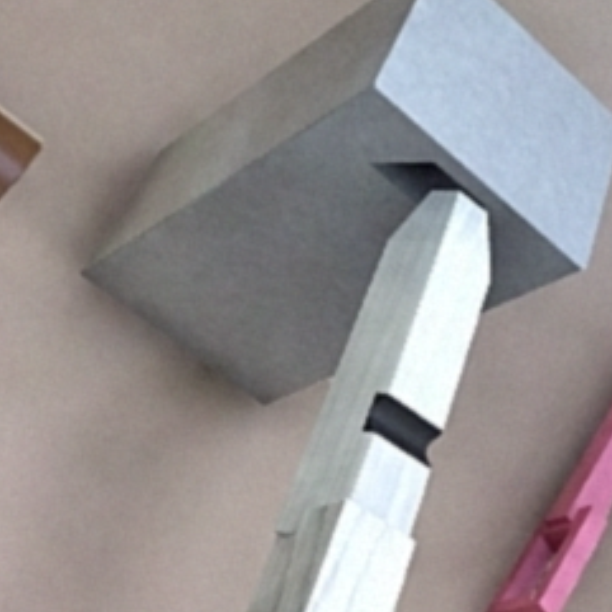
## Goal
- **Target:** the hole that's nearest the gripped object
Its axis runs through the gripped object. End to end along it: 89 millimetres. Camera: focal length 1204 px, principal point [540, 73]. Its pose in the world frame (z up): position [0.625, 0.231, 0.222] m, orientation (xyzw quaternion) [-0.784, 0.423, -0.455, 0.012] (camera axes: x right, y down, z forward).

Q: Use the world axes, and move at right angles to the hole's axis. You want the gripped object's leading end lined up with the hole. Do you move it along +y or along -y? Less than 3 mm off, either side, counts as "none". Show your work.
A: Move right ≈ -5.8 mm, along [0.00, -0.88, 0.48]
Move to the far side ≈ 1.8 mm, along [0.00, -0.48, -0.88]
y: -5.8 × -0.88 + 1.8 × -0.48 = 4.2 mm
So: +y

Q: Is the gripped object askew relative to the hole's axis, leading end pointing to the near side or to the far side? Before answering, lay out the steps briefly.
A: If it were straight, the gripped object would be seen about 51° from end-on
It's seen about 54° from end-on
Its rear end leans 54 - 51 = 3° to the far side, so its leading end points to the near side
So: near side

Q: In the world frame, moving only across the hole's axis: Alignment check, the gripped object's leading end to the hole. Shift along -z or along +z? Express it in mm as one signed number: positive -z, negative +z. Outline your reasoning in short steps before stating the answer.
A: Move right ≈ -5.8 mm, along [0.00, -0.88, 0.48]
Move to the far side ≈ 1.8 mm, along [0.00, -0.48, -0.88]
z: -5.8 × 0.48 + 1.8 × -0.88 = -4.4 mm
So: 4.4

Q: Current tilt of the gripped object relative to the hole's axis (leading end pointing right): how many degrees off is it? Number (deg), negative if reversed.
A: -1

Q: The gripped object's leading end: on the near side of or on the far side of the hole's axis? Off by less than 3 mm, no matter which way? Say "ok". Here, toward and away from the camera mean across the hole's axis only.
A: ok

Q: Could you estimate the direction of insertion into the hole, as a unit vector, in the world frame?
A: [1.00, 0.00, 0.00]

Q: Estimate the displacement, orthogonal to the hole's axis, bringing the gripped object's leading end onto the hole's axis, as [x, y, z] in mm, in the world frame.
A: [0.0, 4.2, -4.4]

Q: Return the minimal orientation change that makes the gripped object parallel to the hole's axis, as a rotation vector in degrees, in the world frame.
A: [0, 2, -3]

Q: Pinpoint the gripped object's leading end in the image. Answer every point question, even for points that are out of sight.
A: [460, 200]

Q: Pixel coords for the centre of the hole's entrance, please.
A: [427, 185]

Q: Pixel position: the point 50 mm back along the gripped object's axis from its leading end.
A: [358, 489]

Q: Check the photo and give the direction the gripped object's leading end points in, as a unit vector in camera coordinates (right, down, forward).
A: [0.23, -0.70, 0.68]

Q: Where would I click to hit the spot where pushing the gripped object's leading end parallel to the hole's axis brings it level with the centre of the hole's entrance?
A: [463, 191]

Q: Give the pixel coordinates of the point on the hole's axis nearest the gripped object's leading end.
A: [424, 194]
